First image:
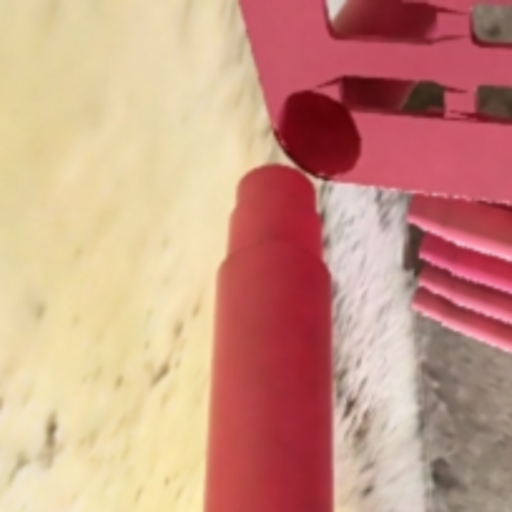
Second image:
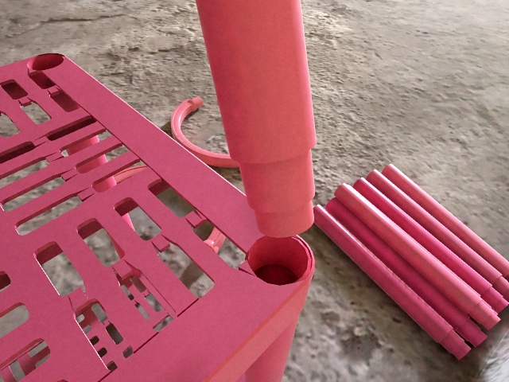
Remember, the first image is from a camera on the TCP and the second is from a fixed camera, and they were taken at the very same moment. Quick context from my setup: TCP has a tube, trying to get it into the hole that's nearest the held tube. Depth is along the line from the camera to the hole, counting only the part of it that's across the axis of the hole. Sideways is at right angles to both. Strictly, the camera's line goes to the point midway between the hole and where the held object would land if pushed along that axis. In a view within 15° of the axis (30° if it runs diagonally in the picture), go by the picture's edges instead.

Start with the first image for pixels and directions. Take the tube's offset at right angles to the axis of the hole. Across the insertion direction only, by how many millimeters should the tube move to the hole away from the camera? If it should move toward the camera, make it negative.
-0.7 mm
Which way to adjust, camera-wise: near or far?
Near.
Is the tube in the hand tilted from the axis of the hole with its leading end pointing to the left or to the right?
left
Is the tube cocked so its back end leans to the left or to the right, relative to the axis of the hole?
right
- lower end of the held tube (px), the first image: (276, 196)
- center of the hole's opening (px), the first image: (319, 134)
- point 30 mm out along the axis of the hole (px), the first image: (259, 221)
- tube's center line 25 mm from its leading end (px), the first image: (274, 285)
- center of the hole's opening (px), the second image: (278, 258)
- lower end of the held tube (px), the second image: (285, 221)
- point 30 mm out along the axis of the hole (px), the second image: (285, 203)
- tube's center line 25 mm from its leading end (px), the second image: (272, 145)
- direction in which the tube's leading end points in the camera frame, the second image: [0.18, 0.90, 0.40]
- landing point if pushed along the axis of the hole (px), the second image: (280, 258)
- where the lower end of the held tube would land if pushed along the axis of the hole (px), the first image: (317, 136)
